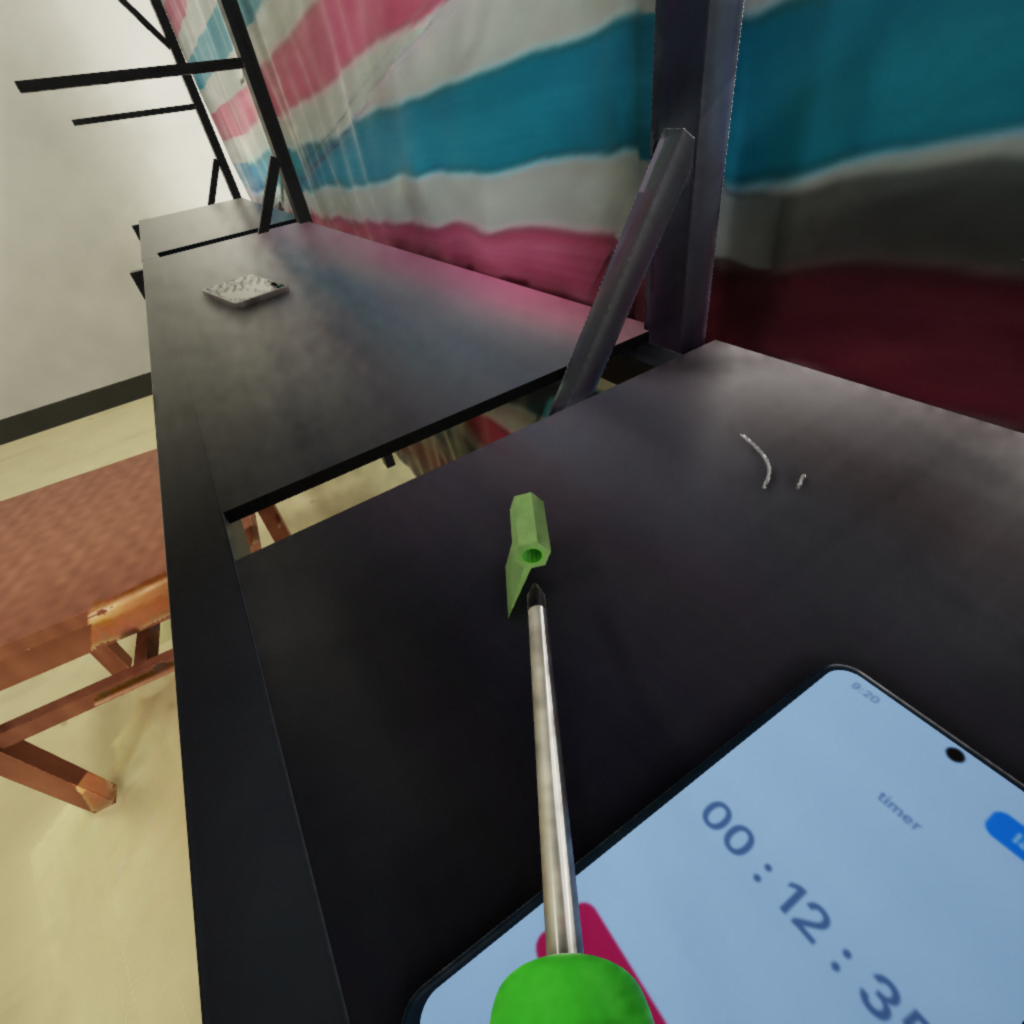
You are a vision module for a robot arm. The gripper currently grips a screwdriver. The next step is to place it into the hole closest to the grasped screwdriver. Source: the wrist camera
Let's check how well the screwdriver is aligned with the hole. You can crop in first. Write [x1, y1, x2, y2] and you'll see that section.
[420, 500, 590, 670]
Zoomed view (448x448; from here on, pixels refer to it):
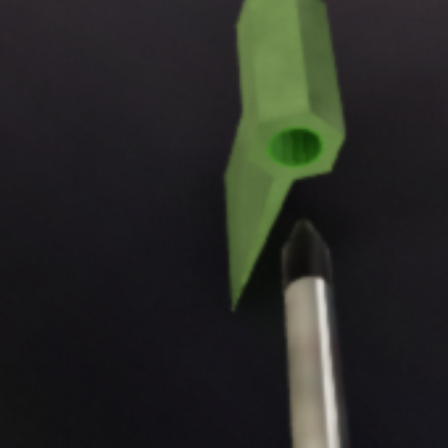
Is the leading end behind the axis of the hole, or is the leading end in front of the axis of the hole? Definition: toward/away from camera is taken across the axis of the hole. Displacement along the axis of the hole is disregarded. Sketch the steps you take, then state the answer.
Leading end at (303, 224), hole at (295, 147)
Gap along the axis ≈ 19.8 mm
Pushed straight in, it lands at (291, 119)
Its miss has a component of 28.8 px toward the viewer
Scale that way ≈ 5.1 px/mm
Offset = 28.8 / 5.1 = 5.6 mm
Answer: in front
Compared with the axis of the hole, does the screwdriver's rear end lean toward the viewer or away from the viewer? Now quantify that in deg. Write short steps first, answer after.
Leading end at (303, 224)
30 mm back along its center line: (314, 373)
If it were straight, that would be at (325, 424)
The difference has a component of 43.2 px toward the viewer
At about 5.41 px/mm, that's 43.2 / 5.41 = 8.0 mm
Its rear end leans asin(8.0 / 30) = 15° that way, so its leading end points away from the viewer
Answer: toward, 15 degrees
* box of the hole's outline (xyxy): [270, 128, 320, 165]
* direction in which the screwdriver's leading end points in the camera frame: [0.00, -0.41, 0.91]
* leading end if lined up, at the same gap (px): (307, 252)
